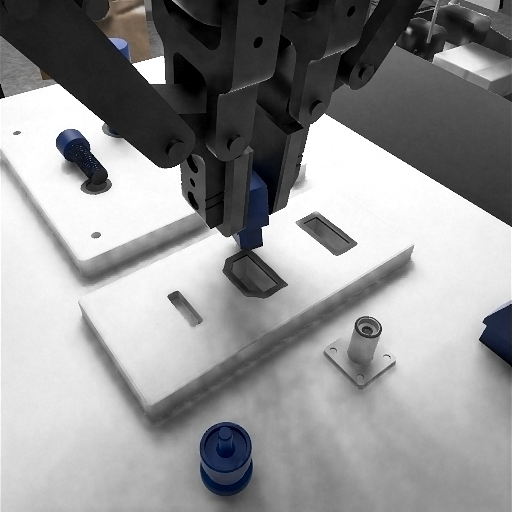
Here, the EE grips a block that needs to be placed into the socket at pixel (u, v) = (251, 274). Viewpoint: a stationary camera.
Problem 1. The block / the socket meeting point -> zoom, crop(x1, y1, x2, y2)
crop(190, 210, 310, 330)
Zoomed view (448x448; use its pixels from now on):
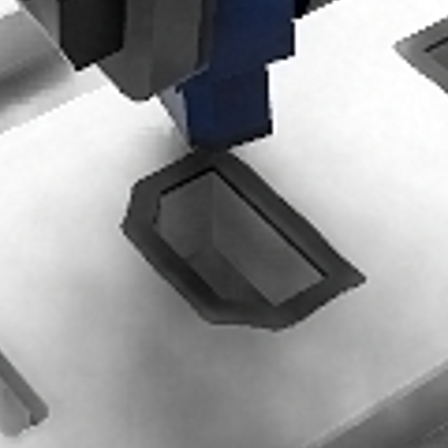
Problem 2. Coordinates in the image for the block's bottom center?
(203, 99)
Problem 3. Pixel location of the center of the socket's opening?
(228, 239)
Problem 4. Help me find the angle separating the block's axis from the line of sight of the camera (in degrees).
52°
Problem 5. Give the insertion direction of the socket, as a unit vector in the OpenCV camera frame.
[-0.03, 0.71, 0.70]
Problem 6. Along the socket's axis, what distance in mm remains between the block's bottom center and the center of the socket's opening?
5.7 mm
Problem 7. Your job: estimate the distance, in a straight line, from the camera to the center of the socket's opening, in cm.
17.7 cm
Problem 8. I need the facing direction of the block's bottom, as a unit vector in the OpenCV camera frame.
[0.07, 0.76, 0.65]
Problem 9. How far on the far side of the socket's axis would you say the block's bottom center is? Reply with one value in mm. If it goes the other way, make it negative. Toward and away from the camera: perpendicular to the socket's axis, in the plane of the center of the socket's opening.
13.5
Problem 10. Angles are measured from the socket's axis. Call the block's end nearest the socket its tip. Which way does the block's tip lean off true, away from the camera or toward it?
Toward
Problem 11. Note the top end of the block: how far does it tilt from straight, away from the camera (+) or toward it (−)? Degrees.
4°
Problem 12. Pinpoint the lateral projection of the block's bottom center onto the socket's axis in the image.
(229, 197)
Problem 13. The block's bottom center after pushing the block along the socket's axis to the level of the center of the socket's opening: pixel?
(203, 141)
